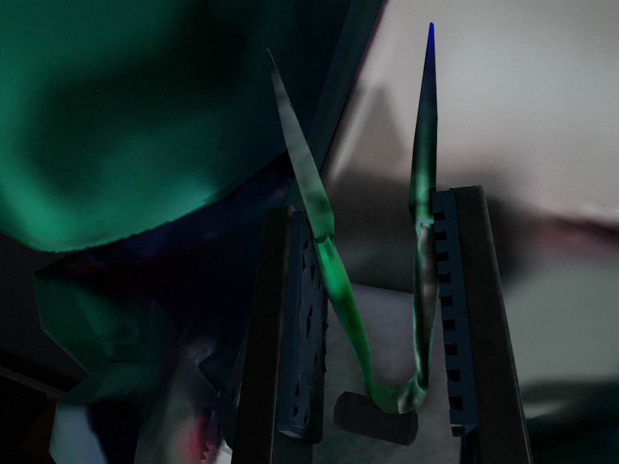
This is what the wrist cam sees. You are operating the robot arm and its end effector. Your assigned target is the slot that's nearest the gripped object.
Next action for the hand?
Swing the gripped object's back end 8° right and 2° away from the camera, pivoting on its leading end. Roll it 17° clockwise, as seen from its back end. Shift the gripped object 6 mm left and 6 mm toward the camera. Then slide it straight in.

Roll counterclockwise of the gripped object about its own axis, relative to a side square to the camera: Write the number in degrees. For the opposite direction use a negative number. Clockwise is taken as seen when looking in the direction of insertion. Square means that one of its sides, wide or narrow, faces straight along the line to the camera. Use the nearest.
2

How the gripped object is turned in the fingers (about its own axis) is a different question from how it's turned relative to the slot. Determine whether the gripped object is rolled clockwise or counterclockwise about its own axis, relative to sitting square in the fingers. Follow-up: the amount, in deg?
Counterclockwise, 9°
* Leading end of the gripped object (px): (398, 401)
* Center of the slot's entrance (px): (375, 417)
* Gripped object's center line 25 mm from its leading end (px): (392, 358)
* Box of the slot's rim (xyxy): [333, 392, 418, 444]
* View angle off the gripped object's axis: 27°
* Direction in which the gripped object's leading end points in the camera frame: [0.19, 0.72, 0.67]
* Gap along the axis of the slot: 2 mm
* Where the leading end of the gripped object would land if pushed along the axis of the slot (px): (397, 404)
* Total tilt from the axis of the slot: 8°
